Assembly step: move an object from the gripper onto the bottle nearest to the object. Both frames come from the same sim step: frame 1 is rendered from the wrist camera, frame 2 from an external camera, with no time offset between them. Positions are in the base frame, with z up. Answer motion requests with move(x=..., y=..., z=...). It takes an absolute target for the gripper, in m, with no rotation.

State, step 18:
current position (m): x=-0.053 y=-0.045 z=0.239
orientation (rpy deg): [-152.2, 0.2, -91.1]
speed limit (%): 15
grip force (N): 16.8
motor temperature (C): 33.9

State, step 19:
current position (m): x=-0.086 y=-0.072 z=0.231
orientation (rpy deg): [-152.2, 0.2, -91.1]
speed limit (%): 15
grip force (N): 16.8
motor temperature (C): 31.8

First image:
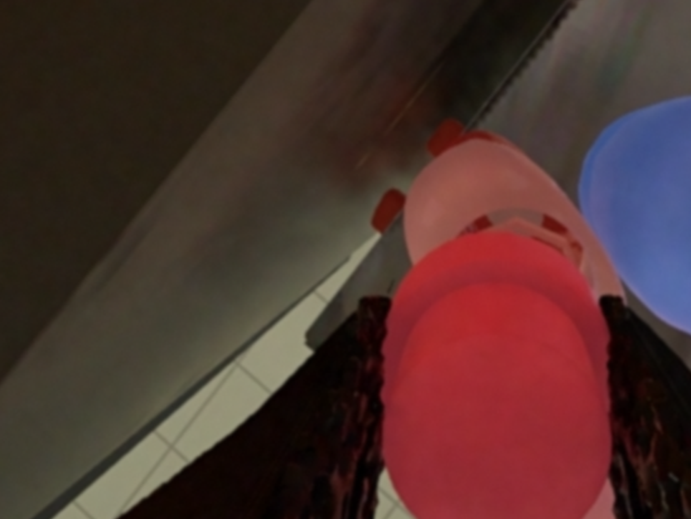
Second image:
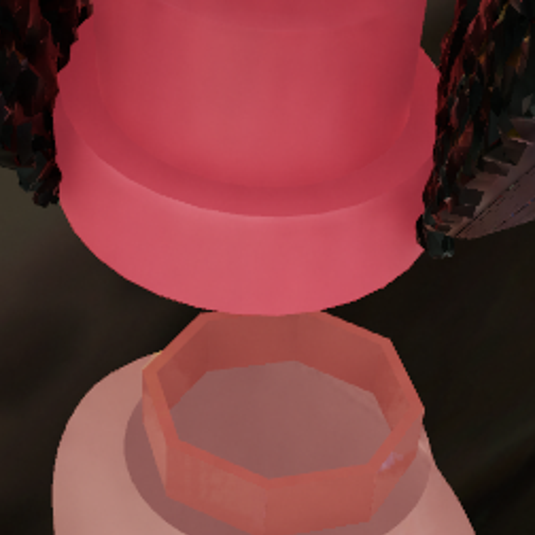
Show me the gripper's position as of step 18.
x=-0.053 y=-0.045 z=0.239
